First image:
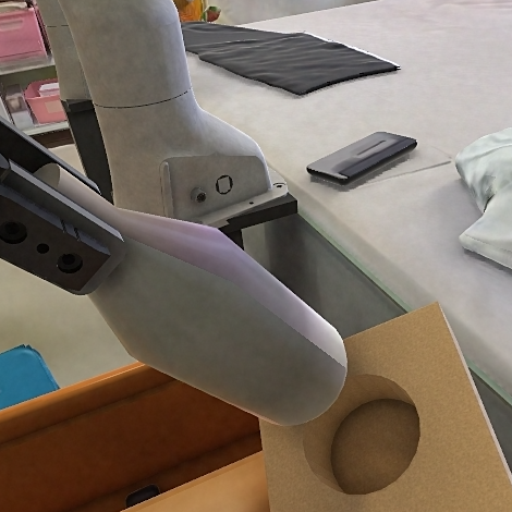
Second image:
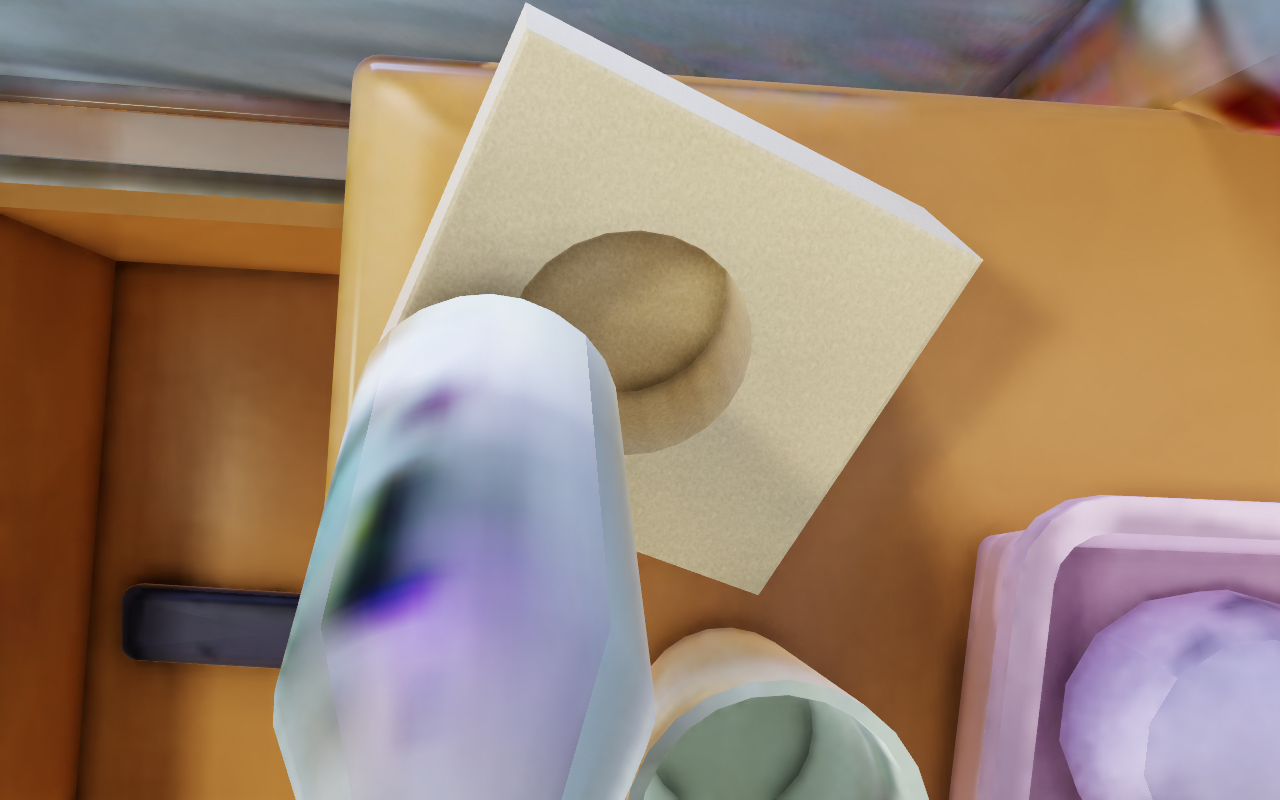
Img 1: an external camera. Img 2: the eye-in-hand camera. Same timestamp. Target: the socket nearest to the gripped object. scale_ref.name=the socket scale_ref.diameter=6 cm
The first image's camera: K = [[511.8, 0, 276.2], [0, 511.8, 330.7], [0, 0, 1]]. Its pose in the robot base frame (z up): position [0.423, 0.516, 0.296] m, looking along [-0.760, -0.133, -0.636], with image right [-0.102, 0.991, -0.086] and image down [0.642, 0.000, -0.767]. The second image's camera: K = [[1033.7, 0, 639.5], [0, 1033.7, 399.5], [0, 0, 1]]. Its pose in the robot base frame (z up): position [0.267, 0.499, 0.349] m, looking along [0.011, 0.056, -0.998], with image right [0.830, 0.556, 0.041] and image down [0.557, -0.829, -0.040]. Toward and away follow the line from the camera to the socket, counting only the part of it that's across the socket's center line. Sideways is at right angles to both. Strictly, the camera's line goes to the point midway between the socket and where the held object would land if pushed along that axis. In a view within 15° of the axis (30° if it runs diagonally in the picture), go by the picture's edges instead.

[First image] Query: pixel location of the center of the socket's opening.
[358, 431]
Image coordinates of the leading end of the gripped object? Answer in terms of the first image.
[301, 374]
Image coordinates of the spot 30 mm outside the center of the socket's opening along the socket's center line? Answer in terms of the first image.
[333, 410]
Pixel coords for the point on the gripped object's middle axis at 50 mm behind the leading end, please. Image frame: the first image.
[242, 335]
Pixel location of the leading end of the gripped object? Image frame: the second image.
[489, 394]
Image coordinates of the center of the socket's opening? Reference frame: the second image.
[630, 349]
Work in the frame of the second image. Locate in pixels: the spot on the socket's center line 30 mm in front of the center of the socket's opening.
[643, 406]
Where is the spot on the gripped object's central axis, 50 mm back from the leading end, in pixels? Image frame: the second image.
[480, 539]
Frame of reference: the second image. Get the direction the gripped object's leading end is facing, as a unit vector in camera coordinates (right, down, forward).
[-0.09, -0.54, 0.84]
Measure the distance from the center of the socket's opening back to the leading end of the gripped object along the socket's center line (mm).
20.0 mm
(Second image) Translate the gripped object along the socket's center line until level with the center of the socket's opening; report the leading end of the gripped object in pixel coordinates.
[492, 356]
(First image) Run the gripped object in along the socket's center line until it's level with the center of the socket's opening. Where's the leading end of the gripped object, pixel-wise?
[318, 388]
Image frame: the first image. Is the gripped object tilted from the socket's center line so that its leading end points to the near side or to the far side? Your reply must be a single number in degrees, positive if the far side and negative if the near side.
-1
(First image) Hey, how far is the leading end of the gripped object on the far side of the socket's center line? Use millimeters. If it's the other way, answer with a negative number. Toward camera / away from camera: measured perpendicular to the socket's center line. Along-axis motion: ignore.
+33.5
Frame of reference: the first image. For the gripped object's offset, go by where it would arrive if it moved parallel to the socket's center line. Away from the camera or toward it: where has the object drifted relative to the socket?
Away from it
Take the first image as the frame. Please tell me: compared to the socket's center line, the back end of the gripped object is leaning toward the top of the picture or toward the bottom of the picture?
down
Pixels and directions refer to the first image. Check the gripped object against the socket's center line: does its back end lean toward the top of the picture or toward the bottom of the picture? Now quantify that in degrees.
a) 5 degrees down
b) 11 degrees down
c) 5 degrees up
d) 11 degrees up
a
